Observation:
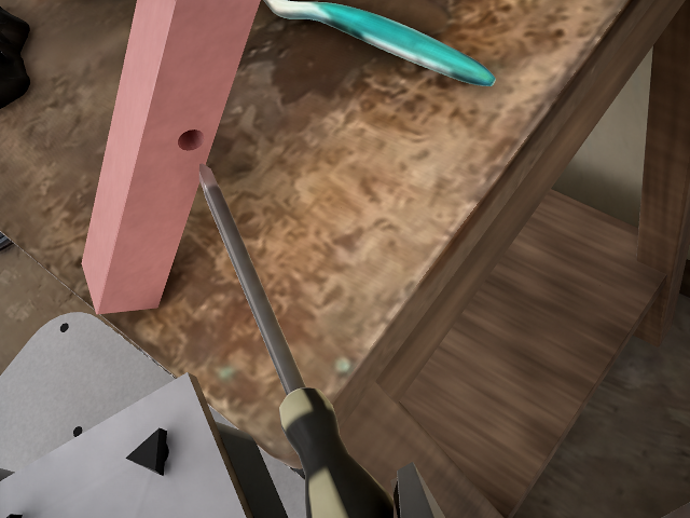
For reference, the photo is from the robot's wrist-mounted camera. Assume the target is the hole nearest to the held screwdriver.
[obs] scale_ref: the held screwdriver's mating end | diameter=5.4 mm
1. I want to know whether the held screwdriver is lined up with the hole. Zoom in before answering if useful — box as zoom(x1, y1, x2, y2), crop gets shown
zoom(140, 90, 300, 250)
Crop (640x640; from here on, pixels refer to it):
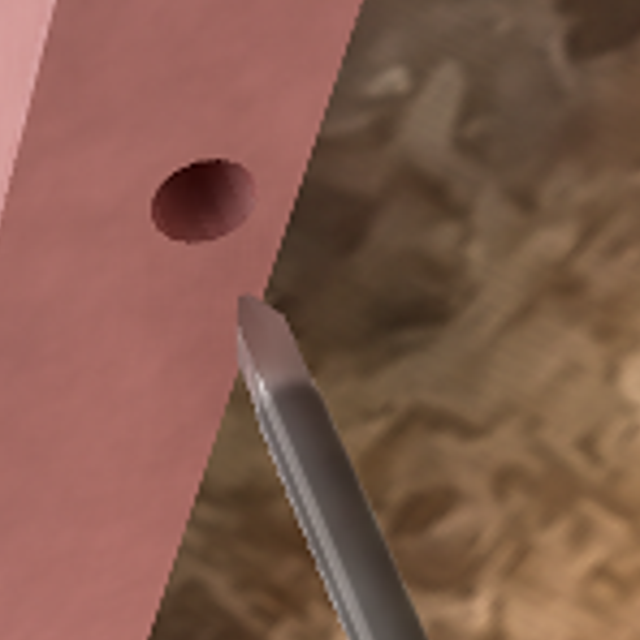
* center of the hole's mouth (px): (204, 201)
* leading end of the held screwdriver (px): (243, 298)
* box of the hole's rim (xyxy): [151, 159, 257, 243]
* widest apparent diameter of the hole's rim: 110 px
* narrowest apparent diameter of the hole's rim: 79 px
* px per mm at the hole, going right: 12.4
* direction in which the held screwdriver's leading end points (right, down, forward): [-0.38, -0.71, 0.60]
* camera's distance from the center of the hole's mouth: 24.6 cm
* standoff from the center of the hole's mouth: 8 mm
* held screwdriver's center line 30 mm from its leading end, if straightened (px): (364, 567)
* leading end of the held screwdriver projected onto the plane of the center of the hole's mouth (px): (212, 229)
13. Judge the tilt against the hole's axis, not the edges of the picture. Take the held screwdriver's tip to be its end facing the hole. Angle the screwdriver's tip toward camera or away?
toward
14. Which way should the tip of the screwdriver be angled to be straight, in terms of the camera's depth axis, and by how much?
Toward the camera, 5°
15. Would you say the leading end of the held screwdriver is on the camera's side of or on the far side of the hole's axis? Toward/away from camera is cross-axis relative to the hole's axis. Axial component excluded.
far side
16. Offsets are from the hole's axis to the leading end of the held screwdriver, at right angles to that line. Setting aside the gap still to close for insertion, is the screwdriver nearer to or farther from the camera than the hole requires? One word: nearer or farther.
farther
